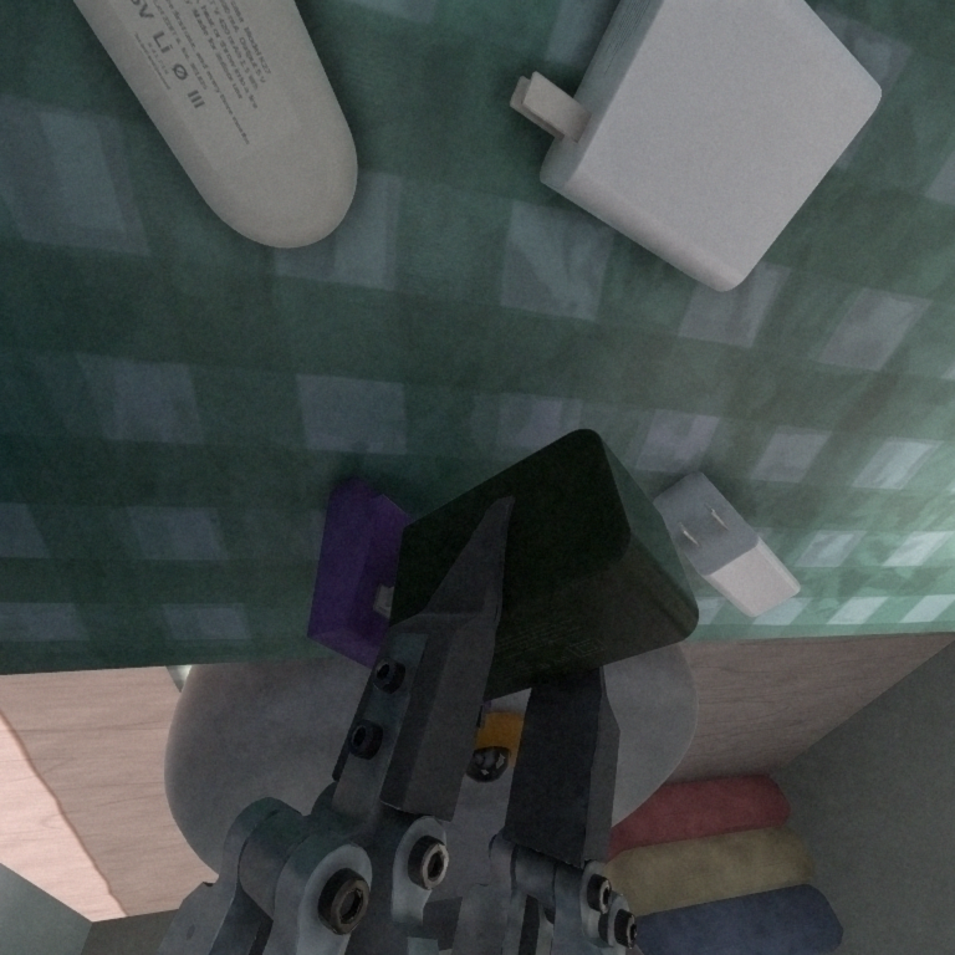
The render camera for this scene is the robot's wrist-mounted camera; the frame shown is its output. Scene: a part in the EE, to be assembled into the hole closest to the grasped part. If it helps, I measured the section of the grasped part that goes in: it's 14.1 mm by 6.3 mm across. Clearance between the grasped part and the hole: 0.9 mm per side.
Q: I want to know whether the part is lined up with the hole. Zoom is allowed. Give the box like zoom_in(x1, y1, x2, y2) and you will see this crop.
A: zoom_in(290, 500, 550, 760)
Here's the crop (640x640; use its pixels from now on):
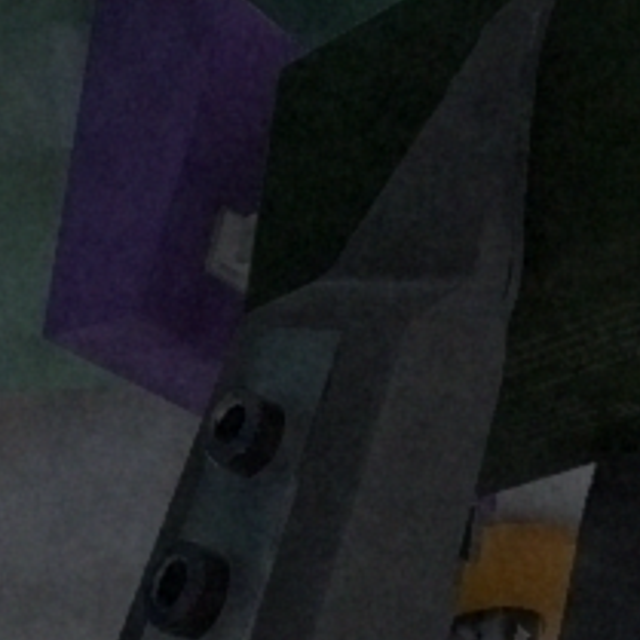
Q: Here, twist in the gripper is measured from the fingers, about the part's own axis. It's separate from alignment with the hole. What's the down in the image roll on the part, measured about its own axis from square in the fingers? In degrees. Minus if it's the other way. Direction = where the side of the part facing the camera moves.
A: 1
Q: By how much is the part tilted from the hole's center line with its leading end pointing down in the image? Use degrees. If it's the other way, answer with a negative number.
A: 8
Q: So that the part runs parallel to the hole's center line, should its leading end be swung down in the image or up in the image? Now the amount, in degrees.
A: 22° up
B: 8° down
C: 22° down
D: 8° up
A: D
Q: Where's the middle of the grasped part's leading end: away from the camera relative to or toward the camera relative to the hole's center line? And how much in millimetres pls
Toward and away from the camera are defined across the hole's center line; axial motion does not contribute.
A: 2 mm toward
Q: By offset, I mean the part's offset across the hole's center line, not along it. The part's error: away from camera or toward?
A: Toward the camera.
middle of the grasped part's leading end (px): (277, 263)
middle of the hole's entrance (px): (260, 265)
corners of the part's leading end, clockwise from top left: (240, 218), (317, 264), (313, 308), (232, 263)
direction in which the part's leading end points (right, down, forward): [-0.78, 0.45, 0.43]
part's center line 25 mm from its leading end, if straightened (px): (437, 222)
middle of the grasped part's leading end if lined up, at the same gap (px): (285, 259)
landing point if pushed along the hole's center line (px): (252, 270)
